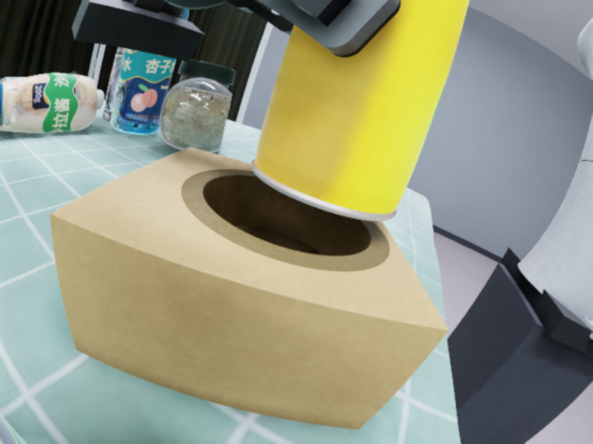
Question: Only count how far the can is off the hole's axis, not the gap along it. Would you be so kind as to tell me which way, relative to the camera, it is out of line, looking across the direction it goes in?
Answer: Away from the camera
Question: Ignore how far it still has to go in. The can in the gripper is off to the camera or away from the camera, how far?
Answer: Away from the camera, 9 mm.
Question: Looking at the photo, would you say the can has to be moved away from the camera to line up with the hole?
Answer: No
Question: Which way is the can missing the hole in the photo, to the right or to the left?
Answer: It's missing it to the right.
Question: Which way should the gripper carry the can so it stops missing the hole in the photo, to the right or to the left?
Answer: It should carry it to the left.
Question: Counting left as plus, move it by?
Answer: 8 mm
